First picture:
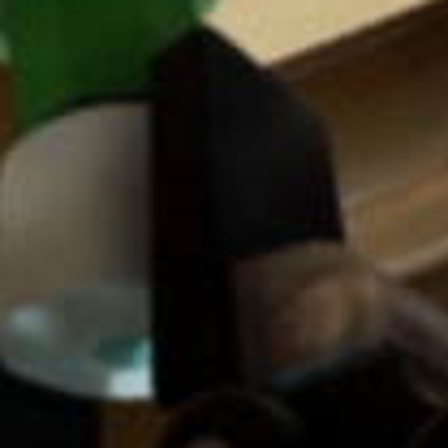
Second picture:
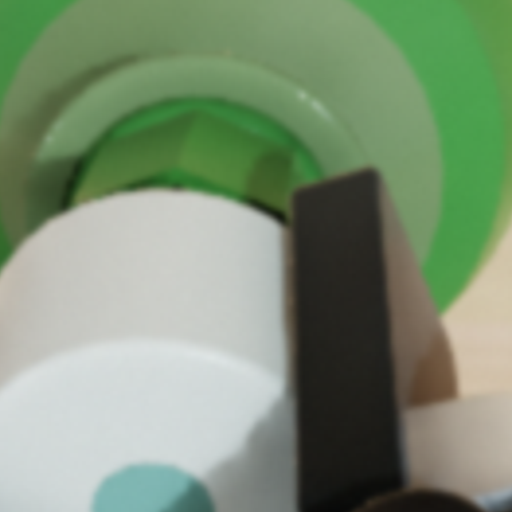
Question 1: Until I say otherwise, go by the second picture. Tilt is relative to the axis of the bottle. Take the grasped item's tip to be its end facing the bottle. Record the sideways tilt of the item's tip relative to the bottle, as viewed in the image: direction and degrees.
Left, 7°
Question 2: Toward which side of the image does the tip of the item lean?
Left
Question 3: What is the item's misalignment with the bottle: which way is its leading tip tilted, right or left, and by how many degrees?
Left, 7 degrees
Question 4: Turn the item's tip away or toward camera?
away
